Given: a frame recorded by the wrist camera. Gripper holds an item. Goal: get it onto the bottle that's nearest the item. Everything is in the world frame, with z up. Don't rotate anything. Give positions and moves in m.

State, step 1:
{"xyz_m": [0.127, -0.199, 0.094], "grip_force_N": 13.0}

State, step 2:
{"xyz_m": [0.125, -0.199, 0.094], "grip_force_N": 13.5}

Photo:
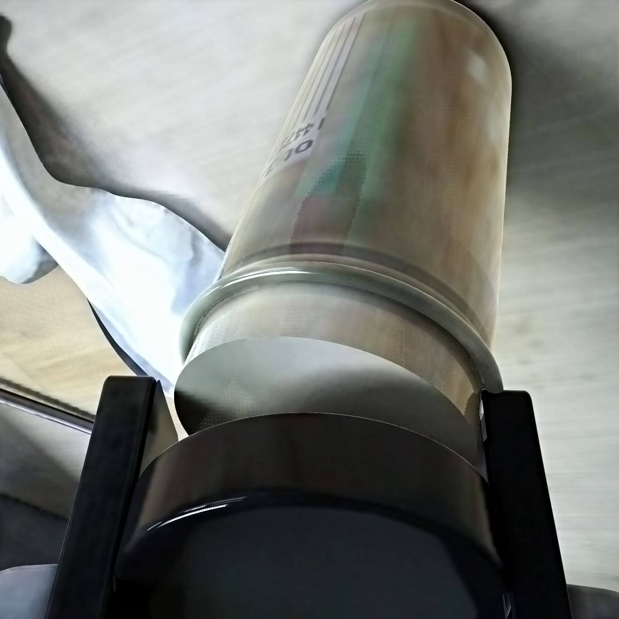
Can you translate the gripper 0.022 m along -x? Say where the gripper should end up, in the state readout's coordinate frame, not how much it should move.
[0.103, -0.199, 0.094]
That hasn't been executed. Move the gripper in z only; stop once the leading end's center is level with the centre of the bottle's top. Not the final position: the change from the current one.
[0.000, 0.000, -0.012]
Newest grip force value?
13.5 N
